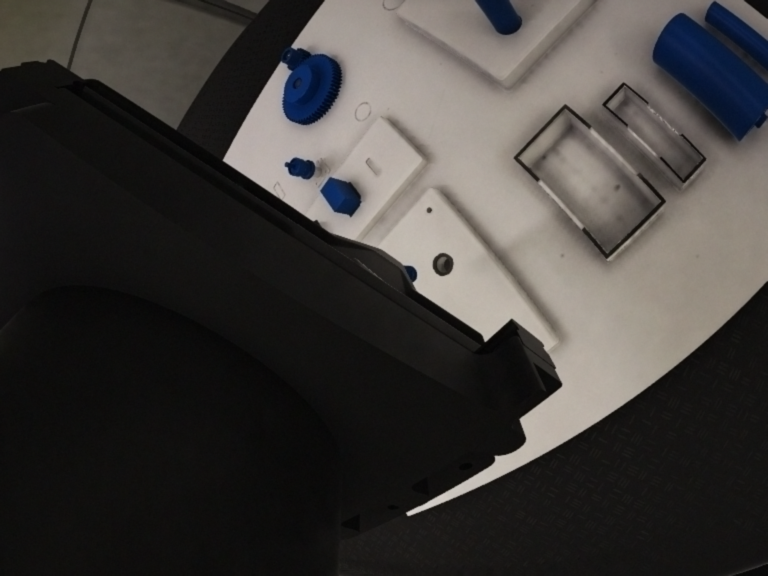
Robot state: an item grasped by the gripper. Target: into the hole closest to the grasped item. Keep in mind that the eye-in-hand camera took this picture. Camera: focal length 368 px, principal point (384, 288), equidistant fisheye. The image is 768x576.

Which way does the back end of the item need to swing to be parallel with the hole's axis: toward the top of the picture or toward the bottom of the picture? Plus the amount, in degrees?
Unclear from this view: somewhere between 18° up and 16° down. A closer look or another angle would help.

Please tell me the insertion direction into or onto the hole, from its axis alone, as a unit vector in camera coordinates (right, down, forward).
[0.59, -0.03, 0.80]

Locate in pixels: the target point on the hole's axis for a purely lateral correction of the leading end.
(402, 262)

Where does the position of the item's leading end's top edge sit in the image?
(409, 265)

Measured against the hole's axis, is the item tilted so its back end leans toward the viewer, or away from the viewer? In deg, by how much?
Can't tell exactly from this view: somewhere between 13° toward and 22° away. I'd look again from closer, or from another side.

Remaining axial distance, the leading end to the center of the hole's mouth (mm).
40.0 mm

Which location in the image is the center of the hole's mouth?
(442, 264)

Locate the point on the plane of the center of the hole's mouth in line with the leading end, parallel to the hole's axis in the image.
(448, 274)

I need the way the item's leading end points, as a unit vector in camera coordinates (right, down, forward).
[0.51, -0.05, 0.86]

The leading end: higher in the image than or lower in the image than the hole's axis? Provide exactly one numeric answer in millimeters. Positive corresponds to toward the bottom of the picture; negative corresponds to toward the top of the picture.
5.4

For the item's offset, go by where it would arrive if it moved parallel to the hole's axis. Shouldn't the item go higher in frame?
Yes

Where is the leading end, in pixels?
(409, 274)

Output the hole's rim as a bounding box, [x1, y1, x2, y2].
[435, 256, 450, 272]

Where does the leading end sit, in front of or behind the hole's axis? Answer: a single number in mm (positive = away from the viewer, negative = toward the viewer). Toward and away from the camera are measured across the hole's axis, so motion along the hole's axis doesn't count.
-3.5

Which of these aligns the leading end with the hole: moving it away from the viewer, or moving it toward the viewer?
Away

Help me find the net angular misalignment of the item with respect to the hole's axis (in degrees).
6
